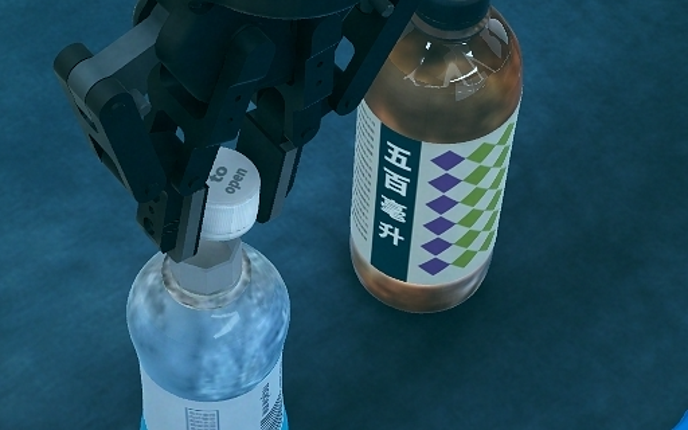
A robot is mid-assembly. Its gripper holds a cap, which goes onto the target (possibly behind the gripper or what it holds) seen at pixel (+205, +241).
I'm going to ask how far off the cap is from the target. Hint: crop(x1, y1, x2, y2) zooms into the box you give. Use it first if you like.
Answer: crop(140, 150, 290, 300)
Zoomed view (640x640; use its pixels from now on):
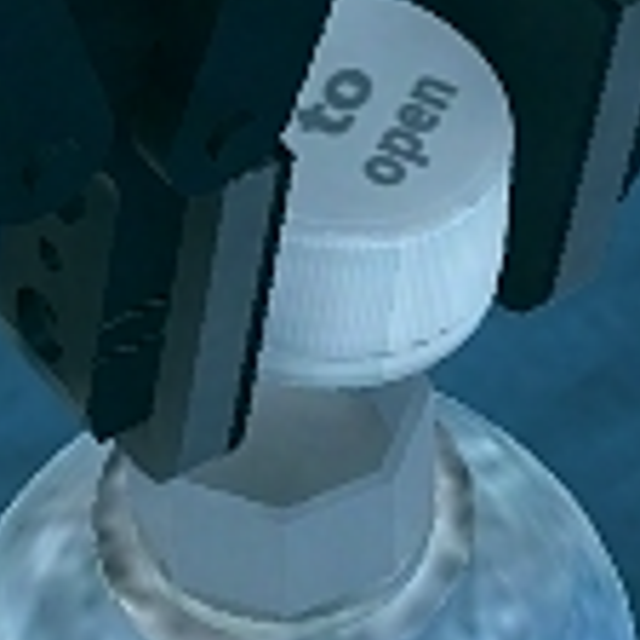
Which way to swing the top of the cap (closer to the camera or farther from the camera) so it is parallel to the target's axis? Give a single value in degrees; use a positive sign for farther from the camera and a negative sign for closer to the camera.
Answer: -8
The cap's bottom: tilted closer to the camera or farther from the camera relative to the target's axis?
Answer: Closer
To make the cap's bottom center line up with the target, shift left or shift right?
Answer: Left
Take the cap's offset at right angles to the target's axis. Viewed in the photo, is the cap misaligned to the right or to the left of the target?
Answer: Right
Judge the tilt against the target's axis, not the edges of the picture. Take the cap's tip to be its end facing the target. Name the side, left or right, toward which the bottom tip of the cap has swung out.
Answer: left
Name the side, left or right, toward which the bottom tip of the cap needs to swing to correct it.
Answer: right
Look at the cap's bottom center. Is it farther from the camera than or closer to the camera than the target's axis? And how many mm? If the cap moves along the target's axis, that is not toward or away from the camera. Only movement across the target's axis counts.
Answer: Farther, 4 mm
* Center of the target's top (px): (277, 391)
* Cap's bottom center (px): (308, 249)
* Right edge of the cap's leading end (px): (497, 260)
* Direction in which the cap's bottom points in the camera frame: [-0.17, 0.68, 0.71]
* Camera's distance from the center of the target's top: 65.6 cm
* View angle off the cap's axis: 44°
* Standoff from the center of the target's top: 15 mm
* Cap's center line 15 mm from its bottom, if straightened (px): (304, 138)
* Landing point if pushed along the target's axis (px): (313, 353)
